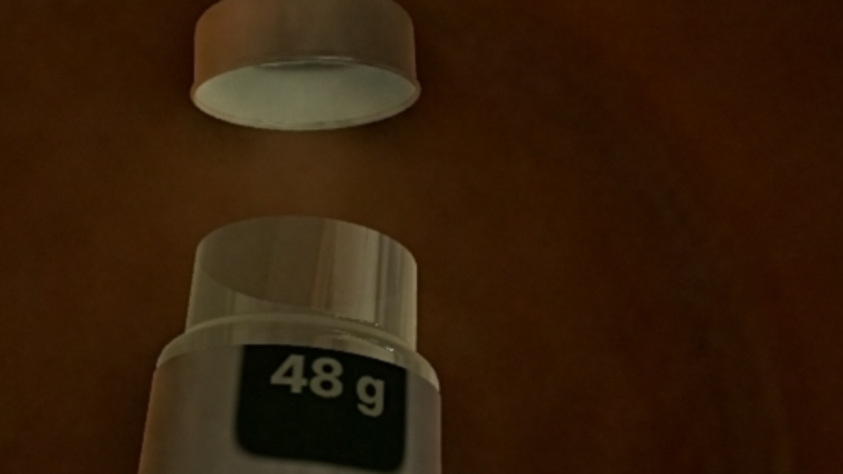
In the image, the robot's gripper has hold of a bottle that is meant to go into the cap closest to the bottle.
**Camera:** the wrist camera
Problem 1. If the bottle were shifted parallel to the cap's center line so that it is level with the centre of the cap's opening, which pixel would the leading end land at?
[302, 87]
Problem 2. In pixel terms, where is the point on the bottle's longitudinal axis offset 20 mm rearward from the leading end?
[296, 387]
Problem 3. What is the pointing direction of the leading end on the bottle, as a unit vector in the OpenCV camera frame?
[0.08, -0.85, 0.52]
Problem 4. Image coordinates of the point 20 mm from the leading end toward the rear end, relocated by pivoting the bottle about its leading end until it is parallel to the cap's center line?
[308, 393]
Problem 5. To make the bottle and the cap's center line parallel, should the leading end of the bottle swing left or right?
Left
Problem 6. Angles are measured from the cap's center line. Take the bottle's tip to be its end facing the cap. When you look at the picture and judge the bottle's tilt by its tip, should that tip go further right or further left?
The tip should go further left.
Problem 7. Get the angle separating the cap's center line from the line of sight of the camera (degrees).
72
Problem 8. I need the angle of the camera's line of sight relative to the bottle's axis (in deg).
66
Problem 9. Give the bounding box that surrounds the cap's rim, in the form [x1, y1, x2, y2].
[194, 59, 416, 128]
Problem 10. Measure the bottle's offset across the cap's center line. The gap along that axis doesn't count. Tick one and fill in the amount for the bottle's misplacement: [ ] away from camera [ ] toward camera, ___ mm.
Toward camera, 5.9 mm
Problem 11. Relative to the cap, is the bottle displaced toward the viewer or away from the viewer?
Toward the viewer
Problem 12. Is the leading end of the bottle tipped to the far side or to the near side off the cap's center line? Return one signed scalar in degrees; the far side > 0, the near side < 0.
+16
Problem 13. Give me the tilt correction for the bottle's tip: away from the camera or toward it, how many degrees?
Toward the camera, 16°
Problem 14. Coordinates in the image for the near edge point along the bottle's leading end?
[307, 216]
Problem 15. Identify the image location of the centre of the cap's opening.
[305, 97]
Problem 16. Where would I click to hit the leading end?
[305, 265]
